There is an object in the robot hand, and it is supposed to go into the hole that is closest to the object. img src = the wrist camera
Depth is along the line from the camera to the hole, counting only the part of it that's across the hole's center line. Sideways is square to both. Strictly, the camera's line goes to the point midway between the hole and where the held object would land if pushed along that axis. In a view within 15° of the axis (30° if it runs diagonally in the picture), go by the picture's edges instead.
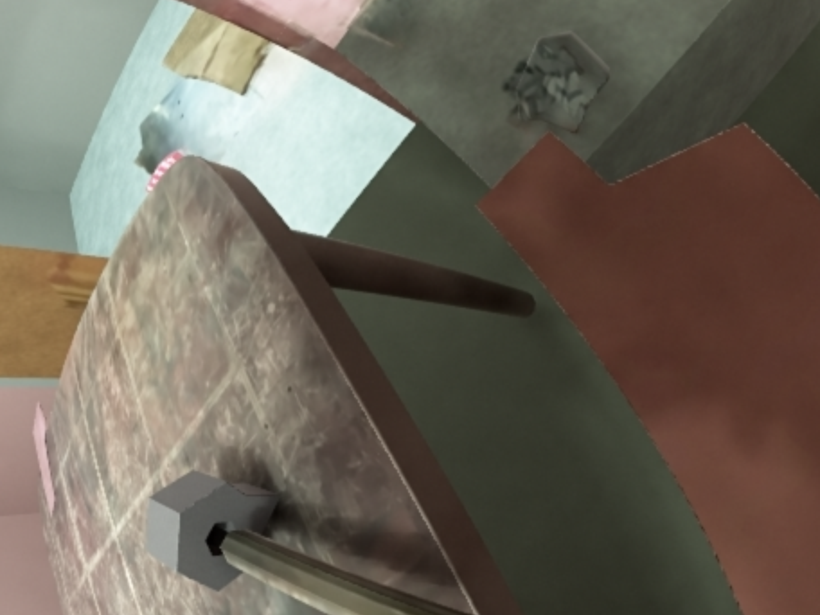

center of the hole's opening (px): (222, 538)
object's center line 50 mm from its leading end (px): (294, 572)

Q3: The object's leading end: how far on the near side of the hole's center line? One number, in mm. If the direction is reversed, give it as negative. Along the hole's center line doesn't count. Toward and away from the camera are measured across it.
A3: -1.7
